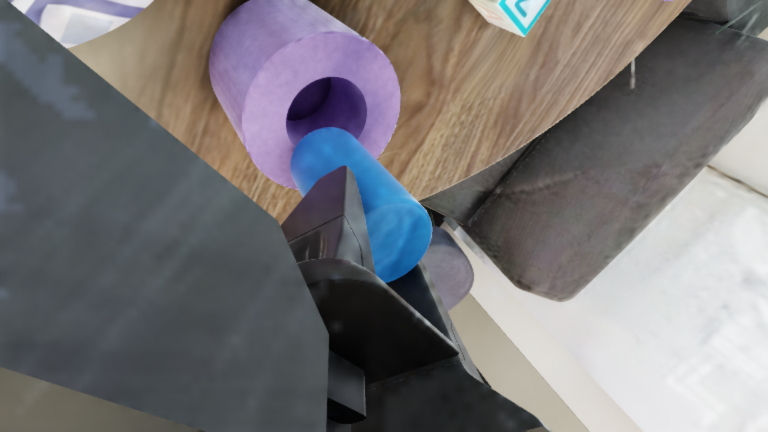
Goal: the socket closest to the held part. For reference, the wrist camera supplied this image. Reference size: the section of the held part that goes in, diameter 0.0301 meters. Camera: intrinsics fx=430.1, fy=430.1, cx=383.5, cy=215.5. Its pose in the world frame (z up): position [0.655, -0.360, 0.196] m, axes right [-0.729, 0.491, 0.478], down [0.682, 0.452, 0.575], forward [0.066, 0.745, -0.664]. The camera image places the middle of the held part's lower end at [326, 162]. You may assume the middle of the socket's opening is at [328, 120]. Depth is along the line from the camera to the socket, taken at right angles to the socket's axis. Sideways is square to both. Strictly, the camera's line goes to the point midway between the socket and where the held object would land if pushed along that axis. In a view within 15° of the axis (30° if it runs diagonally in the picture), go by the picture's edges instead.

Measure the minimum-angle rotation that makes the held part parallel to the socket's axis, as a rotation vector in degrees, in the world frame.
[-9, 0, 0]

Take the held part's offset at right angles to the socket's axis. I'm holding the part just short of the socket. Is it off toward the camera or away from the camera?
It's off away from the camera.

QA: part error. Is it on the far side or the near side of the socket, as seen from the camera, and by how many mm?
Far side, 11 mm

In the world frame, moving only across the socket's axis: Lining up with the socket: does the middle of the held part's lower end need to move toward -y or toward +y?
-y

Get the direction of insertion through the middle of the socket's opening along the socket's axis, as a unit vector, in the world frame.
[0.00, 0.00, -1.00]

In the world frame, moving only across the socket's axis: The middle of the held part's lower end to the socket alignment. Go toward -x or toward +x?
-x

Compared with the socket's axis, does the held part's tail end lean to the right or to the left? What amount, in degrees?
0°

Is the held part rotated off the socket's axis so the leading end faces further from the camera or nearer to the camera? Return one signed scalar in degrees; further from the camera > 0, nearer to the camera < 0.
9

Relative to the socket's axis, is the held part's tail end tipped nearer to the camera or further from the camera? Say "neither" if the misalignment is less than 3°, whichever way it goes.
Nearer
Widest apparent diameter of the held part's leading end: 75 px
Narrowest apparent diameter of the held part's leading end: 66 px
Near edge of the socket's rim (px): [302, 88]
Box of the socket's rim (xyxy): [286, 76, 366, 158]
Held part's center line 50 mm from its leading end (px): [375, 228]
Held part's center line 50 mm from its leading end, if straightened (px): [387, 239]
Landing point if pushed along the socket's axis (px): [322, 157]
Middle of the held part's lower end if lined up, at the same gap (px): [332, 125]
